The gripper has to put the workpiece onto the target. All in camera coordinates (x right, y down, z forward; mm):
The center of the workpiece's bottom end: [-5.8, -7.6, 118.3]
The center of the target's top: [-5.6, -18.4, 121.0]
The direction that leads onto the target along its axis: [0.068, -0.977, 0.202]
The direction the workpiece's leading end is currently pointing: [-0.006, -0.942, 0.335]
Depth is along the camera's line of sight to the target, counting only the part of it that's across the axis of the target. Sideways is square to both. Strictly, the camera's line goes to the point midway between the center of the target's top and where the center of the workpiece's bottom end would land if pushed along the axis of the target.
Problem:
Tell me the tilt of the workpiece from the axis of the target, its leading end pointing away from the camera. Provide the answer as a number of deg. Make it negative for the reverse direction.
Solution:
8

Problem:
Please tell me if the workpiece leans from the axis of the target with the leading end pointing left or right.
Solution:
left

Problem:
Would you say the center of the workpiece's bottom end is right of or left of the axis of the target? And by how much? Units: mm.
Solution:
right, 0.5 mm
